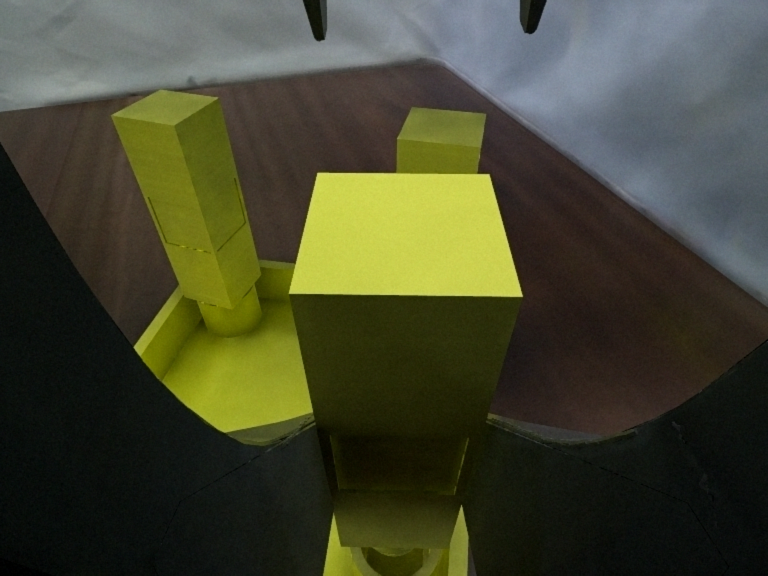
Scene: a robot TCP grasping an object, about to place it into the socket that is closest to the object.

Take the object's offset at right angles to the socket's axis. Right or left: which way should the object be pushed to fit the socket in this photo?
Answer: It should be pushed to the right.

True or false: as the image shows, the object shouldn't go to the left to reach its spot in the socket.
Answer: True

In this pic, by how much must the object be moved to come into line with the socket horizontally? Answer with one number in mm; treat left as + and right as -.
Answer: -0.8 mm

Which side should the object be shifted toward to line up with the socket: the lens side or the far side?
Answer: the lens side

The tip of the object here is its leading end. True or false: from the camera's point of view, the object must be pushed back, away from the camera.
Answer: False
